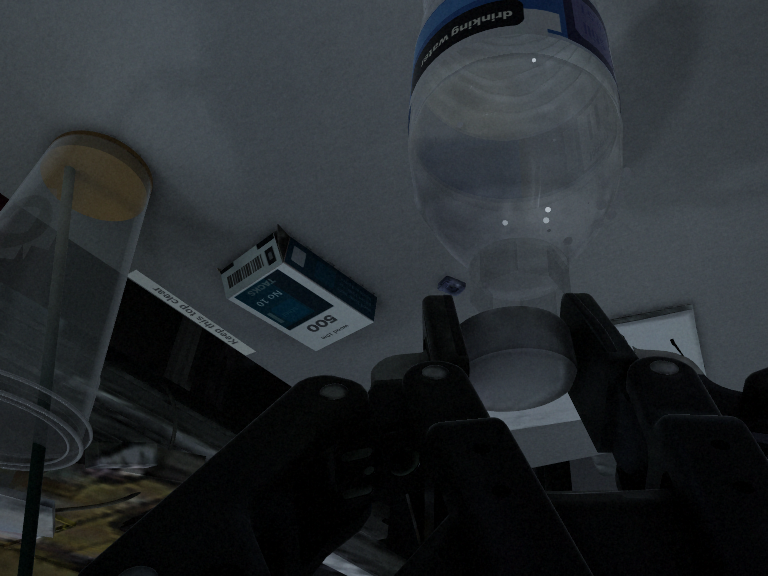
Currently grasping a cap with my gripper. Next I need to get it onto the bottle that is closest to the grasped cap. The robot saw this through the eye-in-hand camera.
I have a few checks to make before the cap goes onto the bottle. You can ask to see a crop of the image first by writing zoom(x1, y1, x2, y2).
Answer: zoom(420, 190, 650, 420)
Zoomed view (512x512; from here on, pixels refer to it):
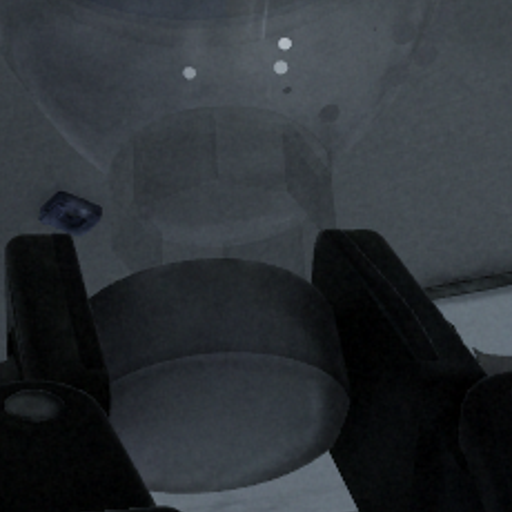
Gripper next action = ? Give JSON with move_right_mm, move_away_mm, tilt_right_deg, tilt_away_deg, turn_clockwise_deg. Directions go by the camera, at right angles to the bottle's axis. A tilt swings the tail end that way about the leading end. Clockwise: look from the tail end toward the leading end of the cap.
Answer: {"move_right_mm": 3.3, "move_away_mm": -4.5, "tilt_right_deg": -6, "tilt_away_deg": -1, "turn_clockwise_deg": 0}
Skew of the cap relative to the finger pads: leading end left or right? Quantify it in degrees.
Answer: 0°
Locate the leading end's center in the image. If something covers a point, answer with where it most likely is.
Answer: (195, 334)
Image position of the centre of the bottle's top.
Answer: (222, 241)
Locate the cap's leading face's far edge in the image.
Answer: (198, 403)
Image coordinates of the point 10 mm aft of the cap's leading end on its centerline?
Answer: (207, 414)
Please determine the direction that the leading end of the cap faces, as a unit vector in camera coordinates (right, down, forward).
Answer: [-0.02, -0.79, 0.61]
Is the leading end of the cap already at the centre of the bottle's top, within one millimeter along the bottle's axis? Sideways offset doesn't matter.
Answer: No
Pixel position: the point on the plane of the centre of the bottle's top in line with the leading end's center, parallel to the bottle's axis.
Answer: (193, 267)
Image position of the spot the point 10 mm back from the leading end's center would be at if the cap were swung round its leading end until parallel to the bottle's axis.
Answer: (197, 414)
